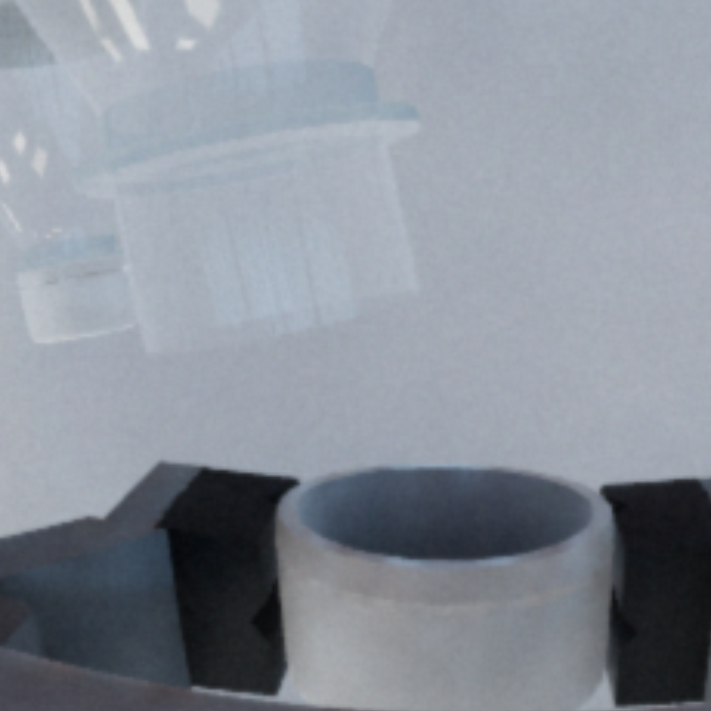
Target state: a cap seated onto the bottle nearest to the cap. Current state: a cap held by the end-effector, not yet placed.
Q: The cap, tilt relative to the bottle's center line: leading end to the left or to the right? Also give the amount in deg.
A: Right, 14°

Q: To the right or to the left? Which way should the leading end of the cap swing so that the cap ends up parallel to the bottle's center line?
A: Left

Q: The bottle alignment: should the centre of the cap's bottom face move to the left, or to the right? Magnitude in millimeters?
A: Left, 10.0 mm

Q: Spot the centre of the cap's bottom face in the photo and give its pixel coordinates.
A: [444, 506]

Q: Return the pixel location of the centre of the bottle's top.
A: [249, 168]

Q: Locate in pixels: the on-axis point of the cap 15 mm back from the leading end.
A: [445, 645]

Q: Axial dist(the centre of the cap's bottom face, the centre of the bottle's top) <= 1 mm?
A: No

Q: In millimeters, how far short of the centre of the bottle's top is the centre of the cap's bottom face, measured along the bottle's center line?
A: 34.8 mm

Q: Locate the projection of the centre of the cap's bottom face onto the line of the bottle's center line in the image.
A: [339, 526]

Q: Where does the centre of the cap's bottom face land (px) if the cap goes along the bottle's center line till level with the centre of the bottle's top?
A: [354, 144]
